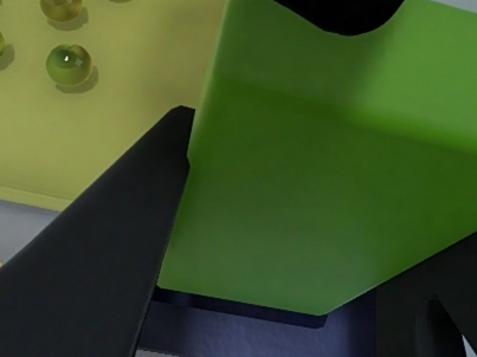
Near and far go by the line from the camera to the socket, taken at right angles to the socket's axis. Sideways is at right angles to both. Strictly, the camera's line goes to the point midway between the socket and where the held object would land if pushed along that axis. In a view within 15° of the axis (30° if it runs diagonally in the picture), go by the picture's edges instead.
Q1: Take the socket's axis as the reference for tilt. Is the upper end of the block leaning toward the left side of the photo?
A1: No
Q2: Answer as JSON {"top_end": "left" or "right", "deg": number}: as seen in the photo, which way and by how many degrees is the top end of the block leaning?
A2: {"top_end": "right", "deg": 3}
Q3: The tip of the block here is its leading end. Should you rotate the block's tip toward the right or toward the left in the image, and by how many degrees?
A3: Toward the right, 3°
